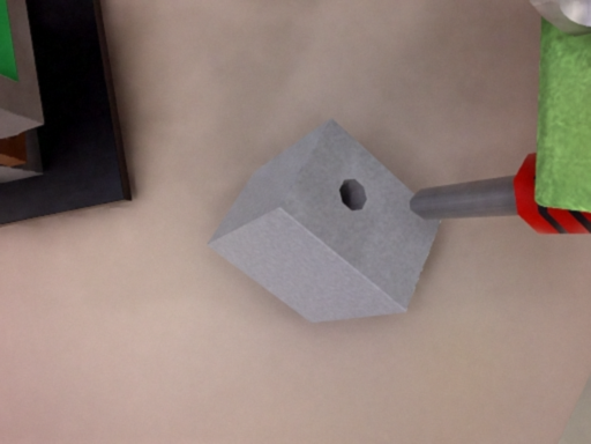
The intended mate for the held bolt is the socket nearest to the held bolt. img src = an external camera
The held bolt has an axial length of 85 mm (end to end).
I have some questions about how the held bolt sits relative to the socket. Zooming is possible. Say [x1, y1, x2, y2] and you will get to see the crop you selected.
[280, 110, 540, 370]
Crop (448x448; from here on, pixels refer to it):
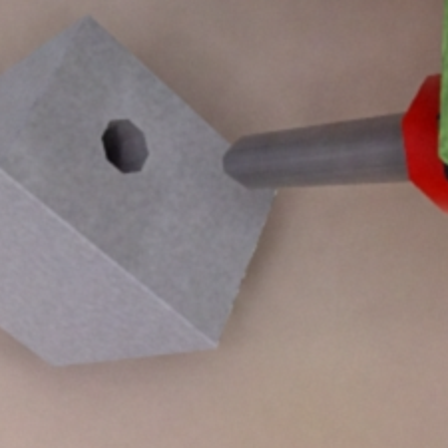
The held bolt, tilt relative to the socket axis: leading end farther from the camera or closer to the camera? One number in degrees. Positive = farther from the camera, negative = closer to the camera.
+14
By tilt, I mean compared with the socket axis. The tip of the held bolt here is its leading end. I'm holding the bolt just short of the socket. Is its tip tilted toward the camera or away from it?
Away from the camera.
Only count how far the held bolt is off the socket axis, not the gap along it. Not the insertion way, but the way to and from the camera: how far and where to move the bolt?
3.5 mm closer to the camera
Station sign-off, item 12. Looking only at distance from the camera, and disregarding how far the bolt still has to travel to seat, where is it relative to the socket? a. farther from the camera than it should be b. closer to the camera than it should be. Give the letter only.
a
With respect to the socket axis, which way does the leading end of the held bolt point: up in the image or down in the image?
up
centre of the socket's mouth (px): (125, 146)
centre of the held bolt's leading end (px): (235, 163)
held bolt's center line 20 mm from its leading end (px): (324, 154)
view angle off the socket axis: 41 degrees
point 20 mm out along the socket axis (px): (206, 109)
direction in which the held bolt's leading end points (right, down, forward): [-0.36, 0.02, 0.93]
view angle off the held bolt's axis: 35 degrees
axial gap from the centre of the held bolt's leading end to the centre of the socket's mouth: 18.1 mm
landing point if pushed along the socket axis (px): (160, 190)
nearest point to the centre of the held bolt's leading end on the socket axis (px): (198, 113)
